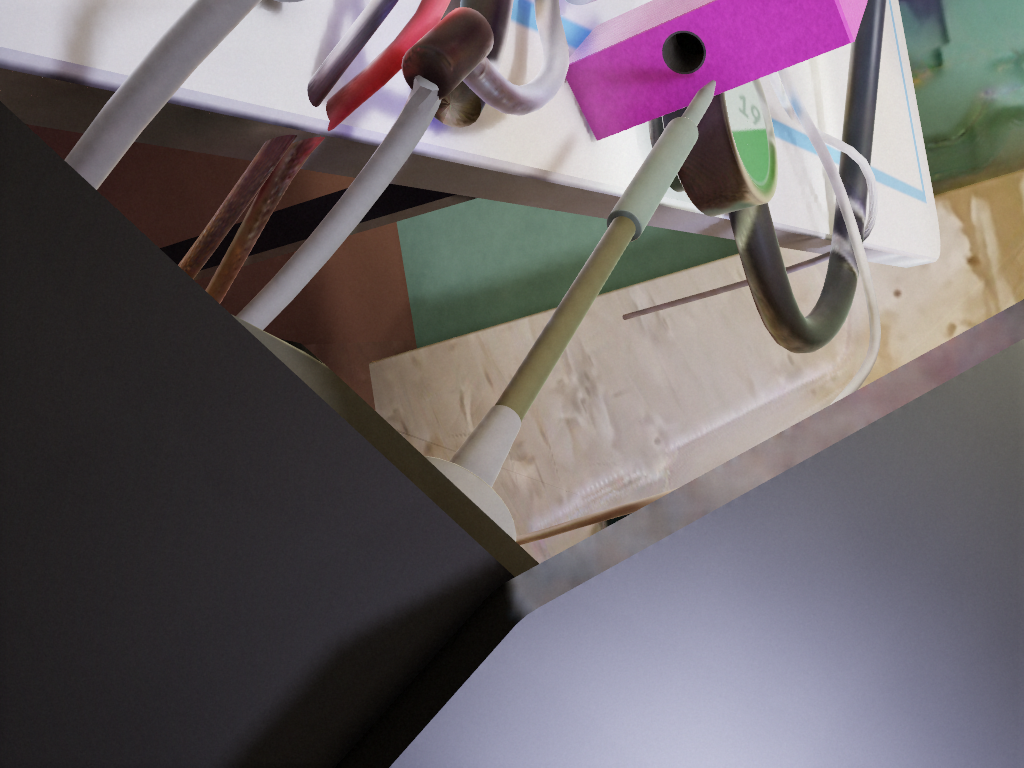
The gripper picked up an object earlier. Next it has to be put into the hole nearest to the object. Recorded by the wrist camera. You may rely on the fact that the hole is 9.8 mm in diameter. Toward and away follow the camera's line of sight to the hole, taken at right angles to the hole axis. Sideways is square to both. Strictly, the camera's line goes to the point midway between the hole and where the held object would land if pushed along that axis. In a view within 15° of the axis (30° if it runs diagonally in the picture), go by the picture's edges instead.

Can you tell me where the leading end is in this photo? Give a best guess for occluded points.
x=713, y=82

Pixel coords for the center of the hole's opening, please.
x=683, y=52

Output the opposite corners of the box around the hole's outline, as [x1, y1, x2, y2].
[664, 32, 703, 72]

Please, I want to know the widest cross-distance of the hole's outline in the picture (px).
40 px

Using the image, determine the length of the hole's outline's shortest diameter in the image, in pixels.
38 px

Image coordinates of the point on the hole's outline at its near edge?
x=693, y=35

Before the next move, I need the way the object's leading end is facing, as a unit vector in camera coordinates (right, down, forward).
[0.38, -0.60, 0.70]

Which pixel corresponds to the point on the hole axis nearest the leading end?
x=678, y=61

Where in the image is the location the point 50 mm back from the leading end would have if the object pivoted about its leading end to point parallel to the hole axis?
x=663, y=173

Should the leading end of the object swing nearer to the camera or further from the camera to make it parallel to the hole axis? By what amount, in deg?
Further, 3.3 degrees

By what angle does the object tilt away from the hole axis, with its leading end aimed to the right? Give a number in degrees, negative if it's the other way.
1.2

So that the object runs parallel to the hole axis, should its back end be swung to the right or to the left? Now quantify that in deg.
Right, 1.2 degrees

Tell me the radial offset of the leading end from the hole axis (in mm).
9.8 mm
